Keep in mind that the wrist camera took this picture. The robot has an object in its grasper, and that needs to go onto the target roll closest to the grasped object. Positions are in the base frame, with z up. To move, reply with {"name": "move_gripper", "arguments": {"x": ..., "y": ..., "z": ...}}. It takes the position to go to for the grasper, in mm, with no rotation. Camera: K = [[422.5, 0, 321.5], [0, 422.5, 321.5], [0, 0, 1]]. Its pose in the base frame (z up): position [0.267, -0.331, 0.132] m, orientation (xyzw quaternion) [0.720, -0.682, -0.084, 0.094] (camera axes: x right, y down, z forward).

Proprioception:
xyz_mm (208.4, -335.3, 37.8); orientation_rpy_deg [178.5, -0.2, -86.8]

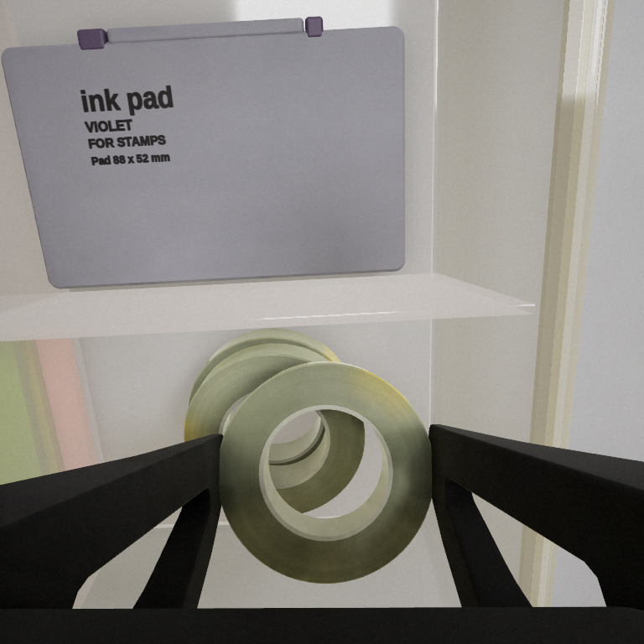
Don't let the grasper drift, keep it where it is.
{"name": "move_gripper", "arguments": {"x": 208.4, "y": -335.3, "z": 37.8}}

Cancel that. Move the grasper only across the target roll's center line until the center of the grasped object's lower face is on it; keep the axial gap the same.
{"name": "move_gripper", "arguments": {"x": 207.5, "y": -320.9, "z": 37.8}}

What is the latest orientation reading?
[178.5, -0.2, -86.8]
